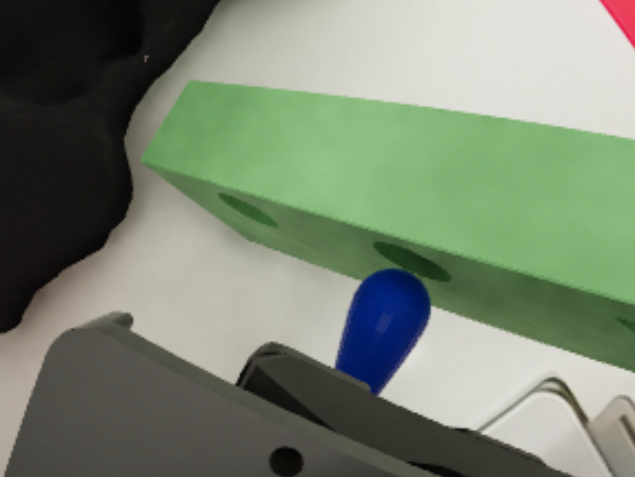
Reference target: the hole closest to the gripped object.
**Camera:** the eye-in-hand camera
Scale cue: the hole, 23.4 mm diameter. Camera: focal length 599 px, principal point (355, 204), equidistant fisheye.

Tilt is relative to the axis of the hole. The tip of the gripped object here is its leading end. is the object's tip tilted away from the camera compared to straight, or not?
no

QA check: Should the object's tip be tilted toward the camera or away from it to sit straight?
The tip should be tilted 15° away from the camera.
